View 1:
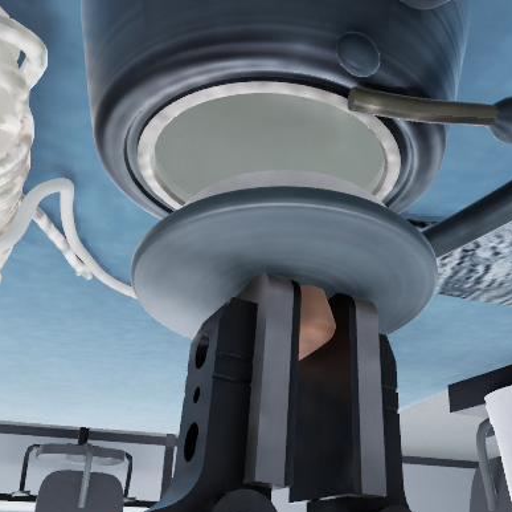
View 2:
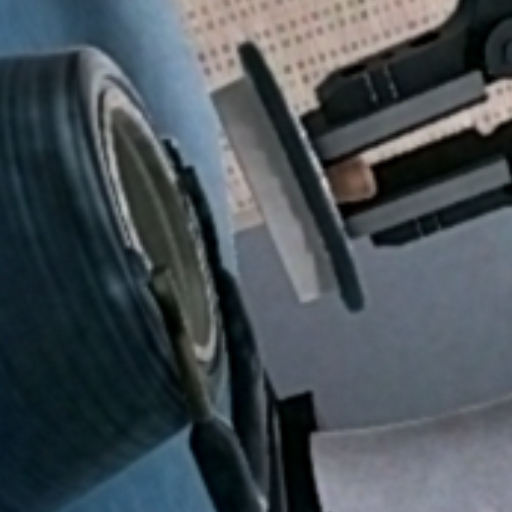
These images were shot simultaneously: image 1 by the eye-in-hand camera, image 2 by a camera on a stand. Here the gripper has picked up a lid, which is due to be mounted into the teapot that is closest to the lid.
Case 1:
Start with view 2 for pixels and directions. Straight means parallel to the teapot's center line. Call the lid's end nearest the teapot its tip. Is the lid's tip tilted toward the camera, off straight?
Yes.
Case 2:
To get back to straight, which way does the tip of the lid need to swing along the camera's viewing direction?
Away from the camera
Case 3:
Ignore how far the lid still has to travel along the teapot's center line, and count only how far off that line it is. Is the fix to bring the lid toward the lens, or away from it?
Toward the lens, 4.3 mm.
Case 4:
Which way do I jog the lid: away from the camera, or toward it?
toward
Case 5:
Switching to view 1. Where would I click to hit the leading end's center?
(283, 244)
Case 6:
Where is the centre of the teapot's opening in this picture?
(268, 174)
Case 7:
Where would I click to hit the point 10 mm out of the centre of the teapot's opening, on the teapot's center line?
(267, 212)
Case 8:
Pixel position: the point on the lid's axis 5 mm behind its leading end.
(283, 263)
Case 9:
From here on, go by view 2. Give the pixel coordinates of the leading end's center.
(254, 199)
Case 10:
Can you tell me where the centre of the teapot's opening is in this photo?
(165, 224)
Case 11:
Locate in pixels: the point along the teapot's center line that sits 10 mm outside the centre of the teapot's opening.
(209, 209)
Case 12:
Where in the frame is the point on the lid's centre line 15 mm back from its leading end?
(319, 171)
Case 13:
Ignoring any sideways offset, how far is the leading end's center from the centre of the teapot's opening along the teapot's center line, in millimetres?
19.0 mm
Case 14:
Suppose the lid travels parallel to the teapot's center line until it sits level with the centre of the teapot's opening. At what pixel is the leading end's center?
(170, 228)
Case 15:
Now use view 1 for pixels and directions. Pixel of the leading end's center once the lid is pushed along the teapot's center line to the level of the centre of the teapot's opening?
(285, 169)
